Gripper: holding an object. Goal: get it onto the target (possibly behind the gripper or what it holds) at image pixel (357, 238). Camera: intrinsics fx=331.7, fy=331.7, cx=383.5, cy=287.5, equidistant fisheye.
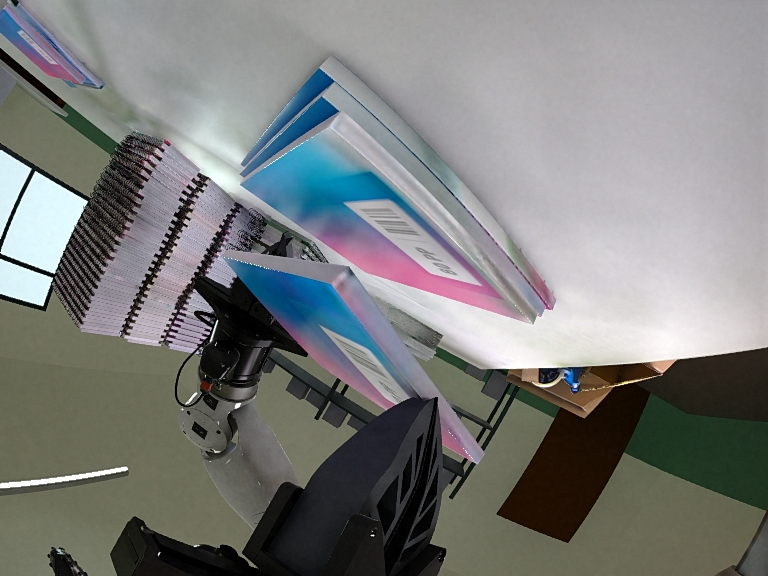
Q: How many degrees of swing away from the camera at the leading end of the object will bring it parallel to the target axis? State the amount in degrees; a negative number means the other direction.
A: -14
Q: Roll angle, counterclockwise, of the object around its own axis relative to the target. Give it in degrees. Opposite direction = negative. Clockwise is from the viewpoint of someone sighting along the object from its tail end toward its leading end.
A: -1
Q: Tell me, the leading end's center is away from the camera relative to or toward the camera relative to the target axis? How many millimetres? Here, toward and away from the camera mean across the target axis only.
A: Unclear from this view: probably between 9.0 mm toward and 4.0 mm away. A closer look or another angle would help.
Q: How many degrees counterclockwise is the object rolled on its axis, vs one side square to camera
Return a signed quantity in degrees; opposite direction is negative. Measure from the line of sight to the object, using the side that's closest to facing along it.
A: -31
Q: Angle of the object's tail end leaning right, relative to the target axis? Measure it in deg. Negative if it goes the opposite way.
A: -14
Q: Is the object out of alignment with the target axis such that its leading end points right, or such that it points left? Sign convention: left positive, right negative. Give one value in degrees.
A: -14
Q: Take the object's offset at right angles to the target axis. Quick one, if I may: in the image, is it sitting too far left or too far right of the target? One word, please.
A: right
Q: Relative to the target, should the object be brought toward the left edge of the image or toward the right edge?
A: It should be brought toward the left edge.
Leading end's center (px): (329, 337)
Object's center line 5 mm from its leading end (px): (324, 342)
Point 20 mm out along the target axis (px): (341, 263)
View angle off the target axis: 78°
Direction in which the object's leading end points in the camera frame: [0.63, -0.68, 0.37]
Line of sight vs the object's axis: 81°
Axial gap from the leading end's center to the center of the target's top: 65.1 mm
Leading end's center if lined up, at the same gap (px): (306, 324)
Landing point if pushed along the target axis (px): (379, 251)
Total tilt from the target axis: 19°
